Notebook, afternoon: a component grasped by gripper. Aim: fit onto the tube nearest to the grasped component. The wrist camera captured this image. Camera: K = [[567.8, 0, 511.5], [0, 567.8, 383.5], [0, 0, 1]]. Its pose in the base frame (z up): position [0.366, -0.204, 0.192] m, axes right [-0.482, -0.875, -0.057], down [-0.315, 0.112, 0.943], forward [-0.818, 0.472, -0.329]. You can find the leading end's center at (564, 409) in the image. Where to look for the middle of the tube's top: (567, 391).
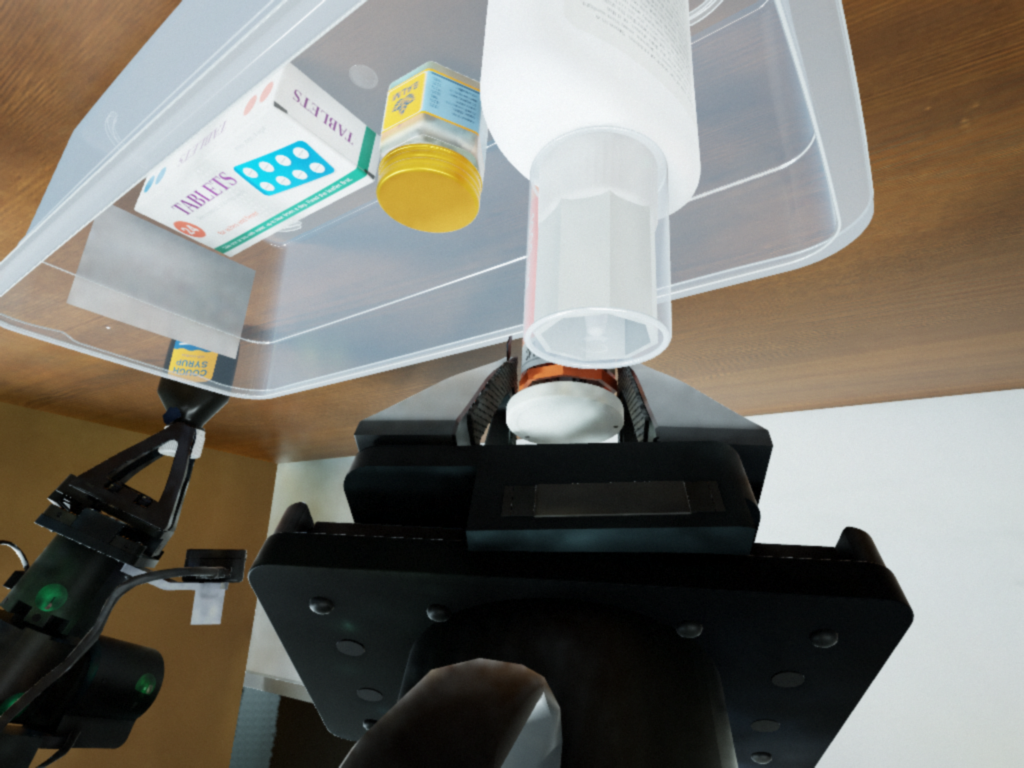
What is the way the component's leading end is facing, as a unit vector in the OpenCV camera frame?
[0.05, -0.87, 0.49]
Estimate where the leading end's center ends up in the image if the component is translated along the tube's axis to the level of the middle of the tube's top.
(564, 393)
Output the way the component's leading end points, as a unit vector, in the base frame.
[-0.16, 0.09, -0.98]
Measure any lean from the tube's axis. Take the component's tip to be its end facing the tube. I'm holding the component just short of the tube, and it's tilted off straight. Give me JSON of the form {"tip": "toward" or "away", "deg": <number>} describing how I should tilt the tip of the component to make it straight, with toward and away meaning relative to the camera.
{"tip": "toward", "deg": 10}
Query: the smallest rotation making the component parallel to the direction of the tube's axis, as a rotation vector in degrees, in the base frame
[-5, -9, 0]
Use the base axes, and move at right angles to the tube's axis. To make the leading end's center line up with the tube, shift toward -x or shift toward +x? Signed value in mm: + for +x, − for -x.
1.8
